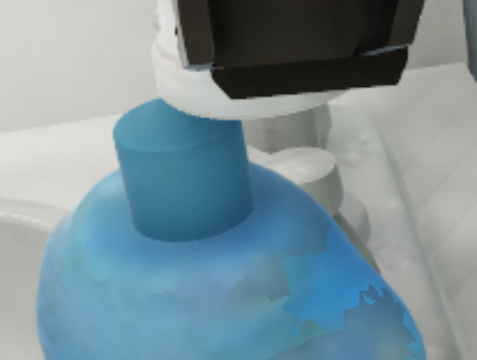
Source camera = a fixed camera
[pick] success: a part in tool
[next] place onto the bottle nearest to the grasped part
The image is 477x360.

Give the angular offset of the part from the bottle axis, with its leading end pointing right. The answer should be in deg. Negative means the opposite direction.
-1
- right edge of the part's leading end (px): [371, 57]
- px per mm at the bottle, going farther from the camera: 3.5
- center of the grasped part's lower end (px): [264, 74]
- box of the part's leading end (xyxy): [158, 34, 372, 121]

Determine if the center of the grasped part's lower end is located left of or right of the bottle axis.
right

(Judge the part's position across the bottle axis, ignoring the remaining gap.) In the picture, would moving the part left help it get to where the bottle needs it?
Yes
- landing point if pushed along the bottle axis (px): [269, 105]
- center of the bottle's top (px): [174, 118]
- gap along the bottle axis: 0.0039 m
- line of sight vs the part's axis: 67°
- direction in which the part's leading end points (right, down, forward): [0.19, 0.93, 0.30]

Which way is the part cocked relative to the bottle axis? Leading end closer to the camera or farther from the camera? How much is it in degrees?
closer, 1°

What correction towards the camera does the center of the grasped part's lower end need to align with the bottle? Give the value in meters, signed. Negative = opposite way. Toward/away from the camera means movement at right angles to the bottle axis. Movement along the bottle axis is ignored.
-0.0009

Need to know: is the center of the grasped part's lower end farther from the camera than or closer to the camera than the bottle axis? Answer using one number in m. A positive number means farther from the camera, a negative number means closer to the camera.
-0.0009
